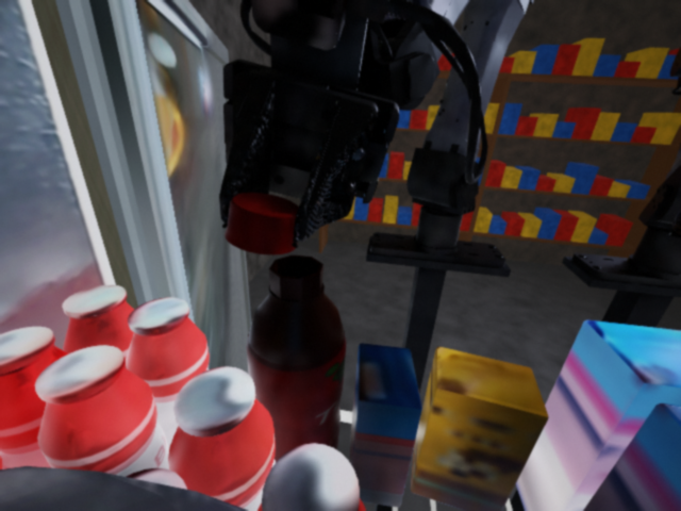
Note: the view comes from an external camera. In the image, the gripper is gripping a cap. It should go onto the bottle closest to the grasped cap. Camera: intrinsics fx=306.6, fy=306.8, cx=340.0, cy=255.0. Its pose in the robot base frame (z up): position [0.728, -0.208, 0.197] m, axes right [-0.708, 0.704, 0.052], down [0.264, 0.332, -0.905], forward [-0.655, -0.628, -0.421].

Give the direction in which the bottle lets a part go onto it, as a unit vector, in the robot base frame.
[0.00, 0.00, -1.00]
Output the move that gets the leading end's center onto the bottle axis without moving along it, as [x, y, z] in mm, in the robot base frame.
[-11.0, 9.9, 0.0]
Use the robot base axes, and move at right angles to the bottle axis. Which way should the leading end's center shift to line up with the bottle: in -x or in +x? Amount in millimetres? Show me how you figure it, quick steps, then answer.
Move right ≈ 14.7 mm, along [-0.83, 0.56, 0.00]
Move away from the camera ≈ -2.0 mm, along [-0.56, -0.83, 0.00]
x: 14.7 × -0.83 + -2.0 × -0.56 = -11.1 mm
So: -x, 11.1 mm
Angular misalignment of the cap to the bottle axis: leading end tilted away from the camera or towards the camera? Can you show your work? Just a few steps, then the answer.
If it were straight, the cap would be seen about 68° from end-on
It's seen about 66° from end-on
Its back end leans 68 - 66 = 2° towards the camera, so its leading end points away from the camera
So: away
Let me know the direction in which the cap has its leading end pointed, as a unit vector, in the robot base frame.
[0.13, -0.13, -0.98]
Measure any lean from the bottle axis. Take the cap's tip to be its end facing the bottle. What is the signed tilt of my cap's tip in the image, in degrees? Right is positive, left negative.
-10°
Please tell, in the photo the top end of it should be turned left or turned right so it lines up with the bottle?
left
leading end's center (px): (262, 238)
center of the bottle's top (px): (296, 266)
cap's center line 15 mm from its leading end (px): (267, 205)
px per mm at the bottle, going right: 2.2
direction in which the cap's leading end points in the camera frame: [-0.24, 0.88, 0.41]
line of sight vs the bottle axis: 63°
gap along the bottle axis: 13.5 mm
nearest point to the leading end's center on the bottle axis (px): (296, 239)
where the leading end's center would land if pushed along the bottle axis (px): (264, 265)
